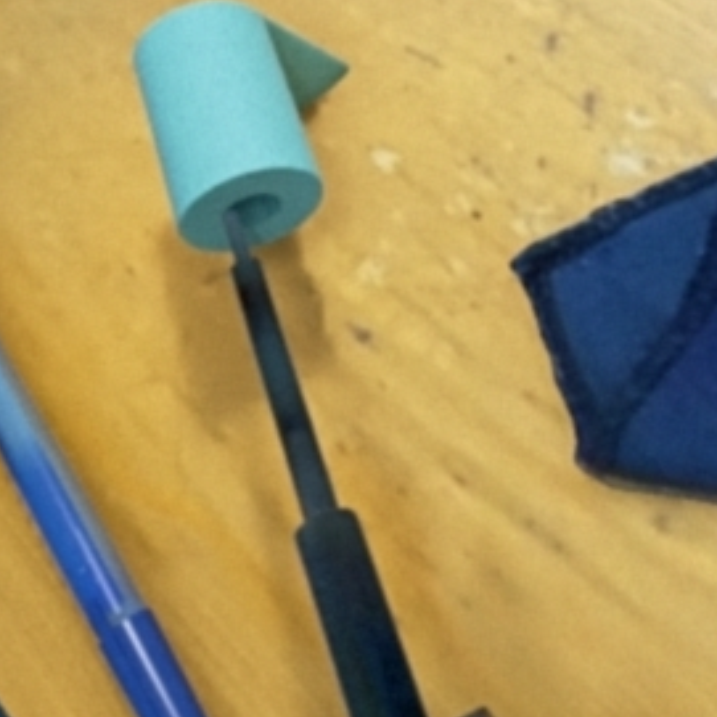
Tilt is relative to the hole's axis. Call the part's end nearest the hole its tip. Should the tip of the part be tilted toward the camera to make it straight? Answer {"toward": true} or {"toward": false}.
{"toward": true}
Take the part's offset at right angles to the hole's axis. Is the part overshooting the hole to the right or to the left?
left
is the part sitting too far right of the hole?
no
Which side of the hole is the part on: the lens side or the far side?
the lens side
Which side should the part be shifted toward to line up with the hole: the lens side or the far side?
the far side
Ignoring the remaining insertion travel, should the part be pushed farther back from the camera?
Yes.
